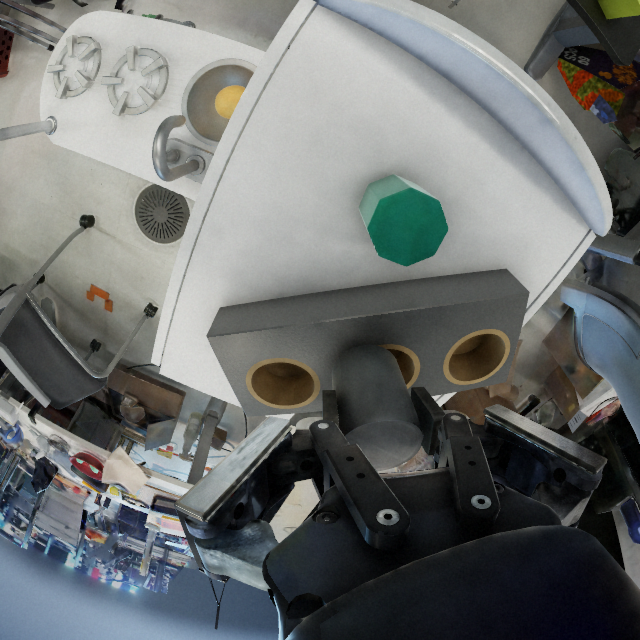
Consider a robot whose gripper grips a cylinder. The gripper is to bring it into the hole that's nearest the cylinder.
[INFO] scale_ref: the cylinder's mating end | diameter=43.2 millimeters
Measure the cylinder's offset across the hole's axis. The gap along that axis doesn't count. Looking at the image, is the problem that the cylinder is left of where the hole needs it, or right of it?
It's left of it.

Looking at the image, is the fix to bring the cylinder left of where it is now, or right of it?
The fix is to bring it right.

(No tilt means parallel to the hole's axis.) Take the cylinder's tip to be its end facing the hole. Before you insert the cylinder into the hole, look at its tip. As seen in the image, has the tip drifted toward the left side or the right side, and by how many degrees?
The left side, 3 degrees

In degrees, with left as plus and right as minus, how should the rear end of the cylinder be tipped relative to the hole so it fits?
+3°

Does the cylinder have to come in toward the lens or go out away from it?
out

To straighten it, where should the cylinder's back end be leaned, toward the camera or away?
It should be leaned away from the camera.

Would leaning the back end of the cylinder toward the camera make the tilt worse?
Yes

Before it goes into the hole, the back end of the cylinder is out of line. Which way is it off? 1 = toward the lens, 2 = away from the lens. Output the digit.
1
